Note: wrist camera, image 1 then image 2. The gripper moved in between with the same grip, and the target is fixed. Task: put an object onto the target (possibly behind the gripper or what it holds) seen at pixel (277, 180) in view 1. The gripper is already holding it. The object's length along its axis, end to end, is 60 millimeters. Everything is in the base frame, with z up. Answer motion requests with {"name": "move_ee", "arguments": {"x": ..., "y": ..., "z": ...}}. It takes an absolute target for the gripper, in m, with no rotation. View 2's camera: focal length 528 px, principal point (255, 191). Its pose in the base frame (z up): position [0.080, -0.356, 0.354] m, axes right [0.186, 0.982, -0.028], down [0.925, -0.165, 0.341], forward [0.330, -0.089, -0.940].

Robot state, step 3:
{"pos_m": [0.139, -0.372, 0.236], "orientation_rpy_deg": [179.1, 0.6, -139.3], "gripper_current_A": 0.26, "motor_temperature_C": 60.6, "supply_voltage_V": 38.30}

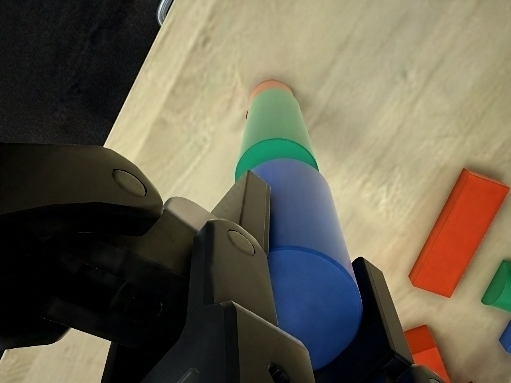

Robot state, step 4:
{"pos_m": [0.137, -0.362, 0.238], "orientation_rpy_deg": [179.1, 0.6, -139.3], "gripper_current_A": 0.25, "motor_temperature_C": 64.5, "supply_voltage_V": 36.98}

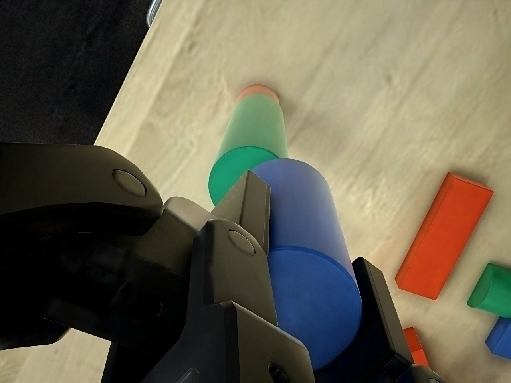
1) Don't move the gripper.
{"name": "move_ee", "arguments": {"x": 0.137, "y": -0.362, "z": 0.238}}

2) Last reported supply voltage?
36.98 V
